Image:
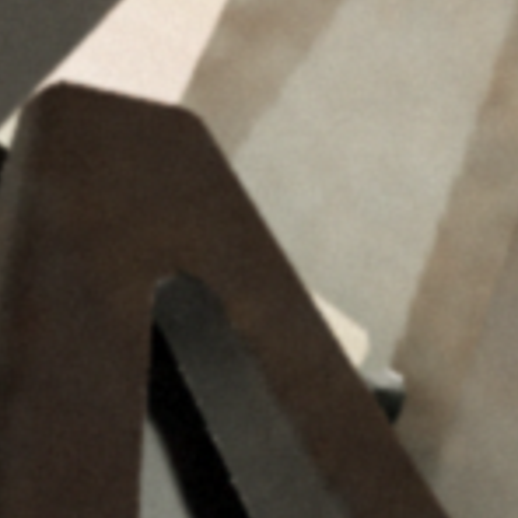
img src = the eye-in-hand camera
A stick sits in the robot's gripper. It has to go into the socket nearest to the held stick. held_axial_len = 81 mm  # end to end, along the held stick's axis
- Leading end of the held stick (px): (347, 356)
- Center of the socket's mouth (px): (370, 406)
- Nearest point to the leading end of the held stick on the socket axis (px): (330, 379)
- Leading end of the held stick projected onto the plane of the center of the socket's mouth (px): (387, 383)
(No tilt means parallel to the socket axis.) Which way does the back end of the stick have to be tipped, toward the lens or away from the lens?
Toward the lens
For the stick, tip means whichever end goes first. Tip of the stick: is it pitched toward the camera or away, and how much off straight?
Toward, 11°
